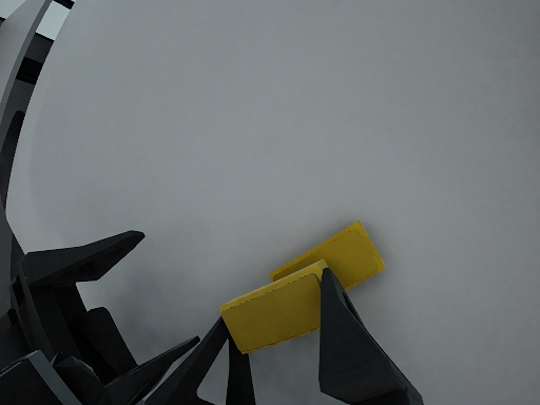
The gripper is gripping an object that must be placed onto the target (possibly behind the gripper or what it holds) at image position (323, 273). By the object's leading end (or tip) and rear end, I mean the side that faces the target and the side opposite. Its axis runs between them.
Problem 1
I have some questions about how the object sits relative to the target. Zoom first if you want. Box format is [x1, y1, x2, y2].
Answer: [160, 95, 470, 405]
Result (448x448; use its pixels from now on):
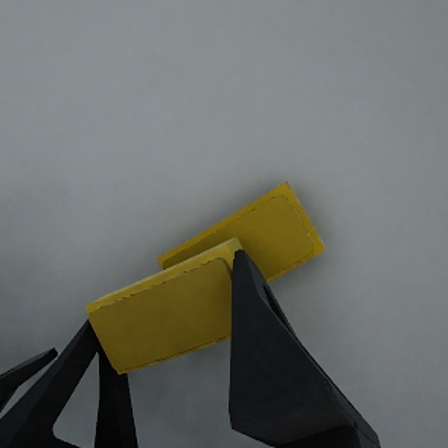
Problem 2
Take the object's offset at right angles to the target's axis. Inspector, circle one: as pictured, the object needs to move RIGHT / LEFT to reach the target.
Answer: Right
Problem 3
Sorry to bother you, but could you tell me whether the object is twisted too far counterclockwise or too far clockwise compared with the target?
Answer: Clockwise
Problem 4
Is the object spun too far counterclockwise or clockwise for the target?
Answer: Clockwise
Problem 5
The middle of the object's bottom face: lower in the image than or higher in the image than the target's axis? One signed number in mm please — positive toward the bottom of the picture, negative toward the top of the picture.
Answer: 19.3
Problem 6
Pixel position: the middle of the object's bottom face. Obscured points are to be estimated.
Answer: (183,302)
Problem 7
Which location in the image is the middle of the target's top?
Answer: (235,258)
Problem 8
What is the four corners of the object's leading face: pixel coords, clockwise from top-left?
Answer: (106,294), (236,236), (271,307), (137,357)
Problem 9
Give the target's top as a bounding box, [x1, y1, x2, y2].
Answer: [158, 190, 318, 318]
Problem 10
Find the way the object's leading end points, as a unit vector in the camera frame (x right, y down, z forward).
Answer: [0.36, 0.05, 0.93]
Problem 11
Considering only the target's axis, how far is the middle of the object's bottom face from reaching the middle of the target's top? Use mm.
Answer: 2.4 mm
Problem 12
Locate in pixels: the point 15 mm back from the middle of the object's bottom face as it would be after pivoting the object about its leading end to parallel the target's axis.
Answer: (171,313)
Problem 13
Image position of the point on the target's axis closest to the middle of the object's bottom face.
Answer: (234,259)
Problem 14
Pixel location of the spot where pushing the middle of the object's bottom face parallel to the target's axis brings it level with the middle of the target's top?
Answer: (185,301)
